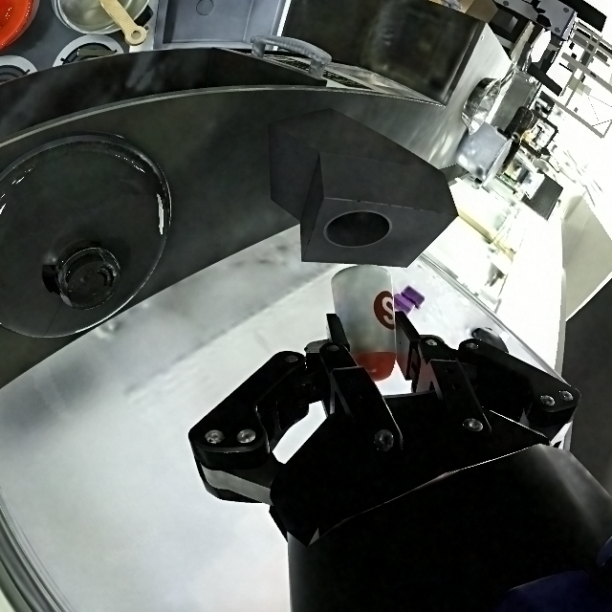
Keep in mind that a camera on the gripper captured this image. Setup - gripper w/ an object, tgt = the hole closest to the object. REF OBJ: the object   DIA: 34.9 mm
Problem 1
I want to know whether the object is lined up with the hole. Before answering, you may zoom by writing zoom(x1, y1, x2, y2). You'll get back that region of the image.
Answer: zoom(200, 160, 440, 400)
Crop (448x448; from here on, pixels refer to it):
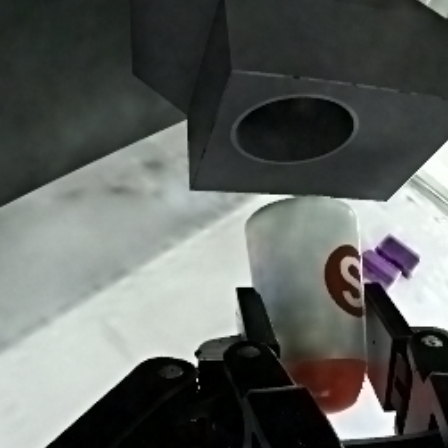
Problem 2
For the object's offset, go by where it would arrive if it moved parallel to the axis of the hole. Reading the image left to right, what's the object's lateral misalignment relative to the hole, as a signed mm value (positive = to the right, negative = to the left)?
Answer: -1.8 mm
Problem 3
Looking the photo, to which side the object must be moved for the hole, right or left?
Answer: Right
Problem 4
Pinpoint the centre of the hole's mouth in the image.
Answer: [295, 132]
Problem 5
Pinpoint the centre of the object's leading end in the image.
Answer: [300, 216]
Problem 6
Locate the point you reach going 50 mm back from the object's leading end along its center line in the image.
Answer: [316, 381]
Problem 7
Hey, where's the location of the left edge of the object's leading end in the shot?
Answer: [246, 223]
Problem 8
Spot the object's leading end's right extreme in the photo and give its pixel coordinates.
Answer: [354, 210]
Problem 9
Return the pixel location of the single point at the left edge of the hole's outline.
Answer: [236, 139]
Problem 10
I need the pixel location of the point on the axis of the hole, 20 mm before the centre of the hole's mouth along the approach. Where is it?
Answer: [302, 186]
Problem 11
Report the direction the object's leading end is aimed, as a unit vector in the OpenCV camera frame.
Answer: [-0.04, -0.95, 0.32]
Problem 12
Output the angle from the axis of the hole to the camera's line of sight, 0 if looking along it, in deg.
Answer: 58 deg
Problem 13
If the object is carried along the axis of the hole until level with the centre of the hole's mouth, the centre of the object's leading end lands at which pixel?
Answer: [289, 133]
